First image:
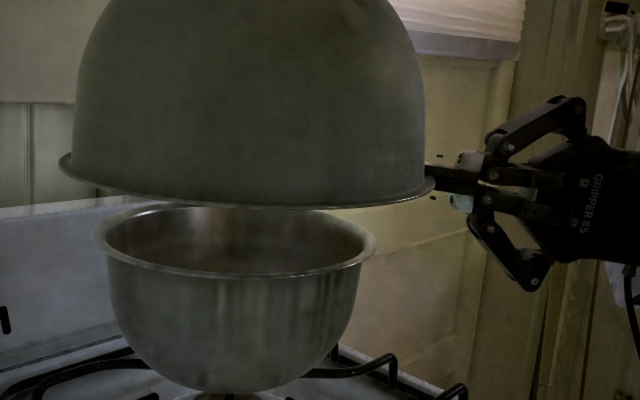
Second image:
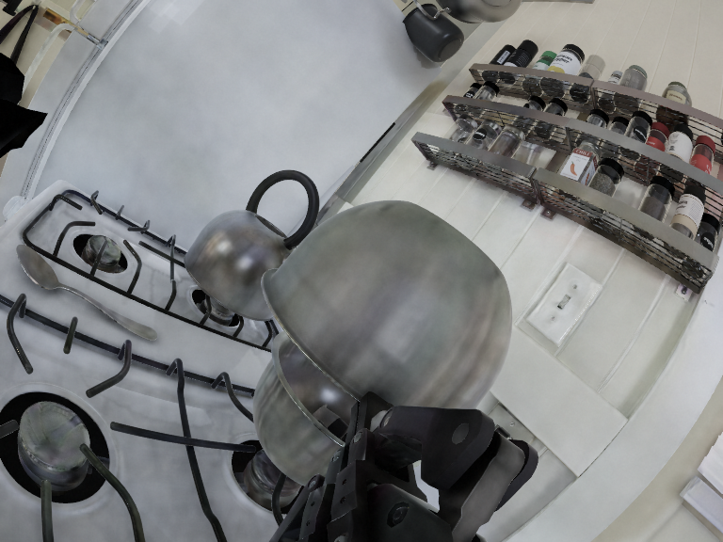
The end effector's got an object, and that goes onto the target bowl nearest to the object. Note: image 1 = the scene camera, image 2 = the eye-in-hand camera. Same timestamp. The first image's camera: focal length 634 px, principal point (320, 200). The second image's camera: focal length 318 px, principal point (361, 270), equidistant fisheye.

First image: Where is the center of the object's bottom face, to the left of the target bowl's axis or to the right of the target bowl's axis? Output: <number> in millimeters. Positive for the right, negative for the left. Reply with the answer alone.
7.0

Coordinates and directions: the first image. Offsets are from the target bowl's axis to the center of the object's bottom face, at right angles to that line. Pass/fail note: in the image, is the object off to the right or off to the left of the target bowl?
Off to the right

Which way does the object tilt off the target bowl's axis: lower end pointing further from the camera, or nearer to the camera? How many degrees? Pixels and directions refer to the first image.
0 degrees

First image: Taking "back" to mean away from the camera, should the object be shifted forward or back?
back

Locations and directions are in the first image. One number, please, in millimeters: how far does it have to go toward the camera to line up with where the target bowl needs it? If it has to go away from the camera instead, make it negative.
-19.2 mm

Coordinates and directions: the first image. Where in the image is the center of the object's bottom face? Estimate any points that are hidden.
(252, 167)

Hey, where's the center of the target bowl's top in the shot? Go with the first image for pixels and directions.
(238, 230)

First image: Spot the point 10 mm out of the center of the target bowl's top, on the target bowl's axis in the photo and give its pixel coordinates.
(239, 215)

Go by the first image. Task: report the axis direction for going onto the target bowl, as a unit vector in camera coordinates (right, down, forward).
[-0.07, 0.98, 0.21]

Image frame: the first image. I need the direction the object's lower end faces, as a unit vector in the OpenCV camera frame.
[-0.07, 0.97, 0.22]

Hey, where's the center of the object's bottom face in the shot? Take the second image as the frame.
(369, 347)

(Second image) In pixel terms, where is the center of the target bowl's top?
(355, 392)

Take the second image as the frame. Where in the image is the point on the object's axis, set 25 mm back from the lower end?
(387, 325)

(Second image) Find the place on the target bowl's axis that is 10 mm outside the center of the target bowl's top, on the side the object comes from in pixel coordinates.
(361, 385)

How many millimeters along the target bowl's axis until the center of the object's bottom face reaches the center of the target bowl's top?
44.6 mm

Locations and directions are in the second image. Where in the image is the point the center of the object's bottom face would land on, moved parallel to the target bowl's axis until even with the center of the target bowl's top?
(337, 384)

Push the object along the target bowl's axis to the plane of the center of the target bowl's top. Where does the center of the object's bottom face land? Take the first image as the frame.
(249, 239)

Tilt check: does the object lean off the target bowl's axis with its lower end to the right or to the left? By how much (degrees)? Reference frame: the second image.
0 degrees
